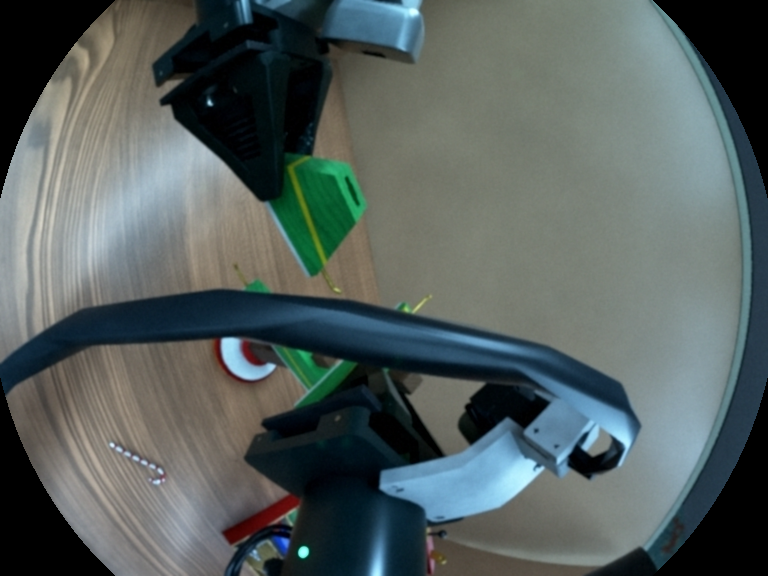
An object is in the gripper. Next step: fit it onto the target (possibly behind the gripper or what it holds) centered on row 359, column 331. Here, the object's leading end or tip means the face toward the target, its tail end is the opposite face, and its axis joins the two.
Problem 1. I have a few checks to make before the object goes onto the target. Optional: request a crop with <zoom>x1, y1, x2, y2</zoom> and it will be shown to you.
<zoom>290, 270, 470, 450</zoom>
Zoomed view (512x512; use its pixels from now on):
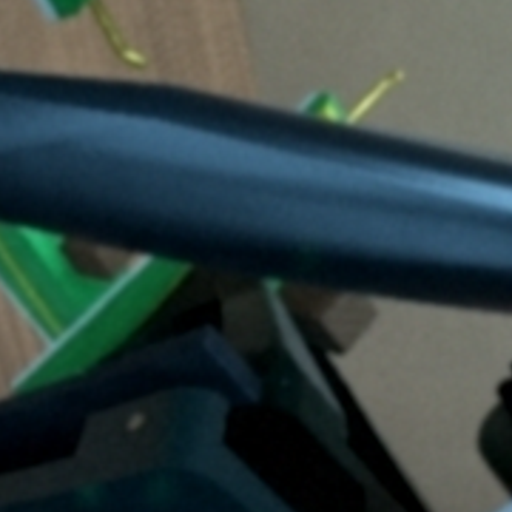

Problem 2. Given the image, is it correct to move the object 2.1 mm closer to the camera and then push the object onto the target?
No. Tilt the object's tail end 7 deg up in the image and 17 deg farther from the camera, pivoting on its leading end. Then make that move, and push it straight on.

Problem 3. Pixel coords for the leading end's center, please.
(199, 263)

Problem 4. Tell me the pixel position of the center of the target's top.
(117, 253)

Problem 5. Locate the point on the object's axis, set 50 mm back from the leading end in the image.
(298, 299)

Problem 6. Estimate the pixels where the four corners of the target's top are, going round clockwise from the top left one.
(119, 225), (138, 254), (115, 281), (95, 253)

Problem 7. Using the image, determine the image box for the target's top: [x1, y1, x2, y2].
[95, 225, 138, 281]

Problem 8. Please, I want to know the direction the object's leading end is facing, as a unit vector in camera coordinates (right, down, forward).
[-0.55, 0.06, 0.84]

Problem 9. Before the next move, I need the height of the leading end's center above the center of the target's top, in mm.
34.5 mm

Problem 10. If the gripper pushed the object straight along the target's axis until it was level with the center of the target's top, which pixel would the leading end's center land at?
(122, 253)

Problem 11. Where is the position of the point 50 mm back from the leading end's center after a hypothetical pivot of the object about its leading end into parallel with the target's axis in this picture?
(342, 278)
